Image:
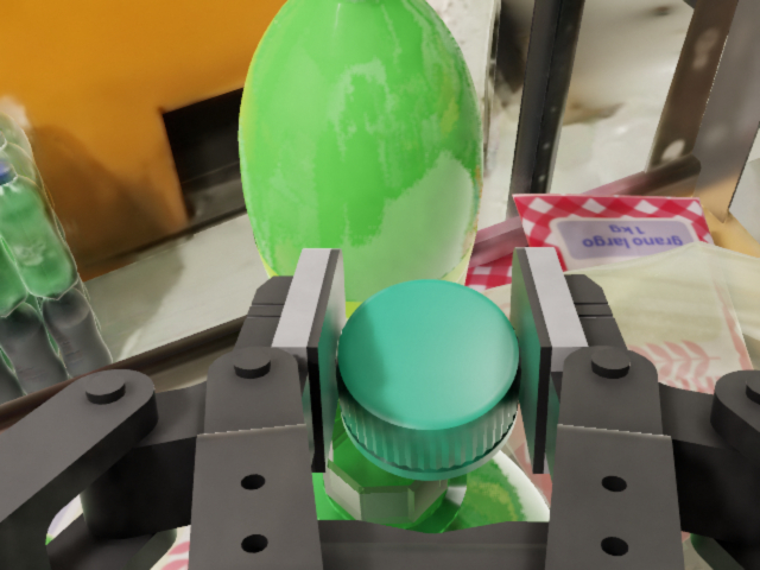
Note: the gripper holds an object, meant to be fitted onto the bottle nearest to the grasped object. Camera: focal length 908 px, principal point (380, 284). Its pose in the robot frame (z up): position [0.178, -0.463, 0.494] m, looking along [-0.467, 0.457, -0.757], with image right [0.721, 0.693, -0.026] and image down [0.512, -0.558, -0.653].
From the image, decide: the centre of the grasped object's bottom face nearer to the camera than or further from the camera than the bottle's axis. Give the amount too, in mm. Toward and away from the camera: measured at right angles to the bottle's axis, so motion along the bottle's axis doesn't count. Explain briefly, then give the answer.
Lower end at (428, 399), bottle at (384, 435)
Gap along the axis ≈ 15.3 mm
Pushed straight on, it lands at (427, 444)
Its miss has a component of 9.0 px nearer to the camera
Scale that way ≈ 4.55 px/mm
Offset = 9.0 / 4.55 = 2.0 mm
=> Nearer, 2.0 mm

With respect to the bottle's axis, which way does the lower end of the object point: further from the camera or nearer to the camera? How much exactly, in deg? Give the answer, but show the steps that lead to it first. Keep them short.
If it were straight, the object would be seen about 34° from end-on
It's seen about 31° from end-on
Its rear end leans 34 - 31 = 3° nearer to the camera, so its lower end points further from the camera
=> Further, 3°

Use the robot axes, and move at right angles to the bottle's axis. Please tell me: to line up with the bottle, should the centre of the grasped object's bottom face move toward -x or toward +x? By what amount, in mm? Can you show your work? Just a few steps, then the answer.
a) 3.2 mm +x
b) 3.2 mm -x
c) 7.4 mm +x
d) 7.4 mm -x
Move to the right ≈ -8.3 mm, along [0.73, 0.69, 0.00]
Move further from the camera ≈ 2.0 mm, along [-0.69, 0.73, 0.00]
x: -8.3 × 0.73 + 2.0 × -0.69 = -7.4 mm
=> d

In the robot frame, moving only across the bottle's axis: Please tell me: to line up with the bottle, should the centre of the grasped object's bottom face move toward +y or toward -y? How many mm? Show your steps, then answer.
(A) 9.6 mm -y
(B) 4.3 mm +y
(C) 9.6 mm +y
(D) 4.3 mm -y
Move to the right ≈ -8.3 mm, along [0.73, 0.69, 0.00]
Move further from the camera ≈ 2.0 mm, along [-0.69, 0.73, 0.00]
y: -8.3 × 0.69 + 2.0 × 0.73 = -4.3 mm
=> D

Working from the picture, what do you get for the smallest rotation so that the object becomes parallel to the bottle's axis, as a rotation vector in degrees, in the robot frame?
[-3, -1, 0]

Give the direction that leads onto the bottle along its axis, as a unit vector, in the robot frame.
[0.00, 0.00, -1.00]

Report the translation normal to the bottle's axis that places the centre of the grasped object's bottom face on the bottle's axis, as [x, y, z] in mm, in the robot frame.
[-7.4, -4.2, 0.0]
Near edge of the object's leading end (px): (430, 480)
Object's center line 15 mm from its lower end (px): (427, 352)
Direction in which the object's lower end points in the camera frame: [0.05, 0.62, 0.79]
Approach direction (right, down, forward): [0.03, 0.65, 0.76]
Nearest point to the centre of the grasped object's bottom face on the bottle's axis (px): (382, 390)
